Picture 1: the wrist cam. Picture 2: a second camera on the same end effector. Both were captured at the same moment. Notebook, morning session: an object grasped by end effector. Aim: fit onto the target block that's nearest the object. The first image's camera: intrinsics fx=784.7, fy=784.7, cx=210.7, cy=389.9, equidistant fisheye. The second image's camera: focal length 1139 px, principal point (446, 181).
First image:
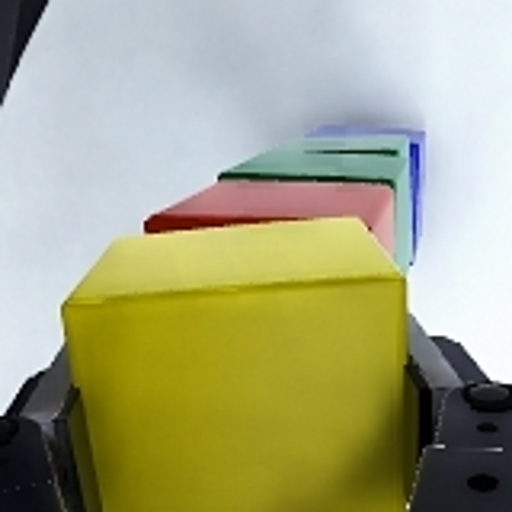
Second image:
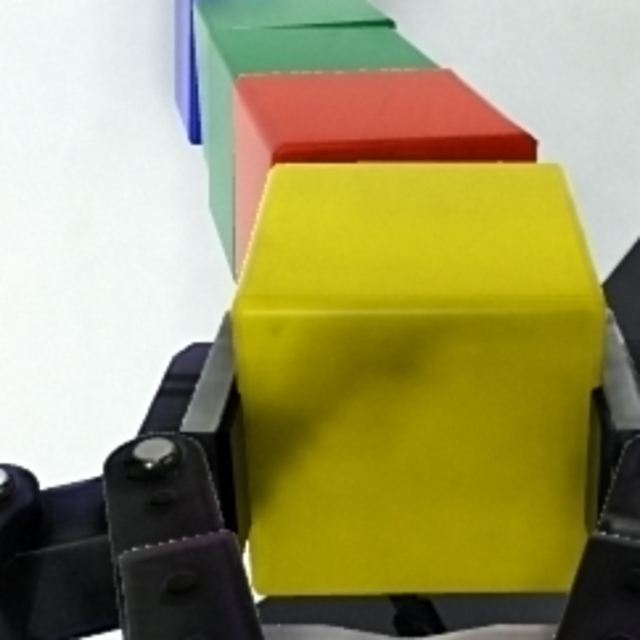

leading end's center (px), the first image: (245, 342)
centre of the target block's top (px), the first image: (254, 328)
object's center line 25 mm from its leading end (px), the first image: (247, 388)
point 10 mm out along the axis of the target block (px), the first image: (241, 344)
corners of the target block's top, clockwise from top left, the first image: (140, 216), (370, 222), (365, 439), (157, 418)
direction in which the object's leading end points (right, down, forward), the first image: [0.03, -0.38, 0.92]
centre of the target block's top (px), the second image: (407, 269)
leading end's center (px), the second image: (418, 290)
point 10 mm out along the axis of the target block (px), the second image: (423, 291)
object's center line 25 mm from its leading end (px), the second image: (417, 363)
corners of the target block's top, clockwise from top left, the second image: (273, 150), (542, 137), (523, 371), (273, 400)
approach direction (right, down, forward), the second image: [-0.31, -0.33, 0.89]
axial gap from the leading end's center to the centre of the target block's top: 9 mm
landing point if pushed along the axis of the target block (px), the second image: (404, 270)
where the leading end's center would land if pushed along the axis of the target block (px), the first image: (257, 328)
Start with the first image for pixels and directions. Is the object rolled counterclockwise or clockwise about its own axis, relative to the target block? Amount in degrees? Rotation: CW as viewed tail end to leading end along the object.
3 deg counterclockwise
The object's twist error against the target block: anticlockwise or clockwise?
The twist error is anticlockwise.
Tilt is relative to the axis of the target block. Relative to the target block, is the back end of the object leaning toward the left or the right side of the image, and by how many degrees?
Toward the right side, 17 degrees
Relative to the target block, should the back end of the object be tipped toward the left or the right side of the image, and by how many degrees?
Toward the left side, 17 degrees
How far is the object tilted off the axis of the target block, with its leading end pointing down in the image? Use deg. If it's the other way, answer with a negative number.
3
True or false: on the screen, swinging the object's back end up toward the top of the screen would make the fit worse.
True
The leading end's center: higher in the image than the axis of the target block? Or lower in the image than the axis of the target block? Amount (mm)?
0 mm
